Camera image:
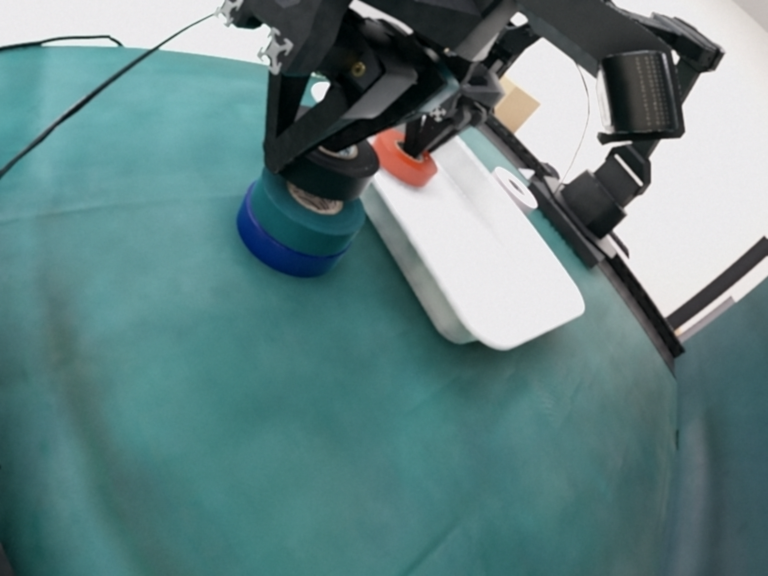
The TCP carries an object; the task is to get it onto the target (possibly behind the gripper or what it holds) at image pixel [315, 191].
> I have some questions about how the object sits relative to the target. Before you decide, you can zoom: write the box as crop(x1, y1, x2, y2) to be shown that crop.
crop(230, 100, 420, 290)
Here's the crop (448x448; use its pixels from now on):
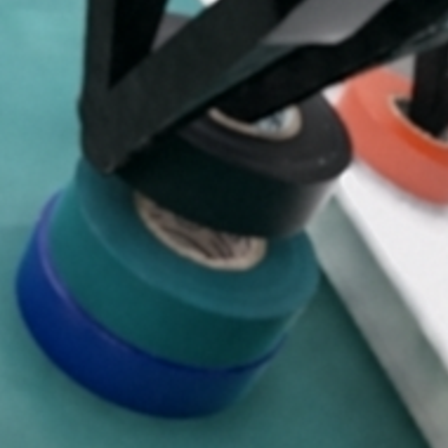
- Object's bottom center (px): (201, 145)
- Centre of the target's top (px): (202, 215)
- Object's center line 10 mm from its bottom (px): (218, 116)
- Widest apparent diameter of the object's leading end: 266 px
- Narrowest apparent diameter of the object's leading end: 133 px
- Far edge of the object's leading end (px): (233, 97)
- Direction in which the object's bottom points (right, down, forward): [-0.54, 0.58, 0.62]
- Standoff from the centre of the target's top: 11.2 mm
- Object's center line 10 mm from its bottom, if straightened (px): (219, 116)
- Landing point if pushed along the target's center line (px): (182, 177)
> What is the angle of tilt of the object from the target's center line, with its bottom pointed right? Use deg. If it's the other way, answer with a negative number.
0.0
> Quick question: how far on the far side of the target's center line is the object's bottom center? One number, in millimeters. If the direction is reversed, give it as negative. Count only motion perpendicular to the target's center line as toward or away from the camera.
11.2
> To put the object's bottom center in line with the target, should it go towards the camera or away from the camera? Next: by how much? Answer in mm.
Towards, 11.2 mm
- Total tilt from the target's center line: 0.9°
